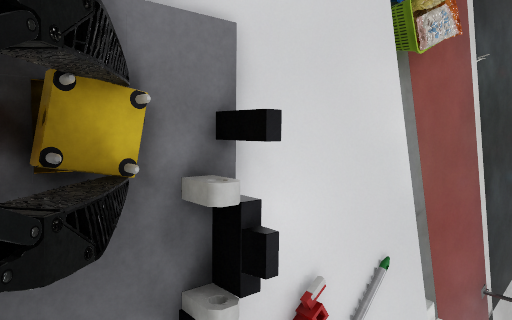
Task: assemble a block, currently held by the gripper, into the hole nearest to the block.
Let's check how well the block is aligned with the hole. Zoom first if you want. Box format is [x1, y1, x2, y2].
[20, 40, 200, 220]
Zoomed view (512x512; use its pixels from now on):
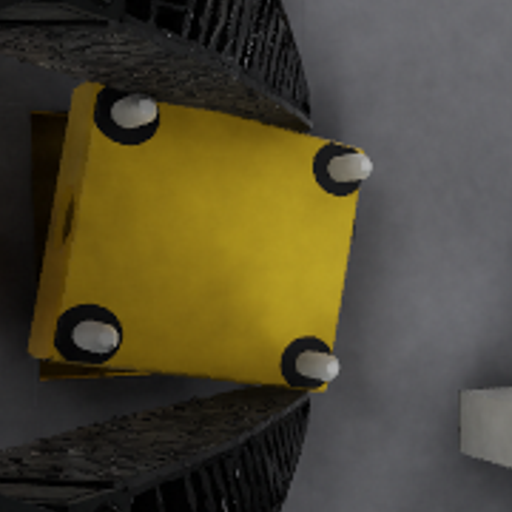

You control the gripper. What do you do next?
Twist the block 11° counterclockwise, as seen from its tail end. Shift the block 0.6 mm to the near side. Then guide it straight in.

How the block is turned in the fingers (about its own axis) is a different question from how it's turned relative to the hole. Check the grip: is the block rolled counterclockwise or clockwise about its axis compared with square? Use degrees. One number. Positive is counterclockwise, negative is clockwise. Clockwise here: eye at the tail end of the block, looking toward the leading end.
-9

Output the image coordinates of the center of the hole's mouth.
(179, 248)

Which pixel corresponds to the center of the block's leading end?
(188, 246)

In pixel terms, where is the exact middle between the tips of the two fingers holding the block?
(295, 259)

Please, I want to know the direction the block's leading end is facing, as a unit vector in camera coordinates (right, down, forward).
[-0.65, -0.06, 0.76]

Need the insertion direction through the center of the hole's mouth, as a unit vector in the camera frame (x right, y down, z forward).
[-0.64, -0.07, 0.76]

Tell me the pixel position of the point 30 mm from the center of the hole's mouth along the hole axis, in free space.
(232, 248)

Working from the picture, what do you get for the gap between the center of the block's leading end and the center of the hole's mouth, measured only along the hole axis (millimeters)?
3.5 mm

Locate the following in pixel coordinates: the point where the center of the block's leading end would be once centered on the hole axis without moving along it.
(185, 248)

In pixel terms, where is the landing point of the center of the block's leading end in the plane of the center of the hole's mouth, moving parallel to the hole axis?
(183, 246)
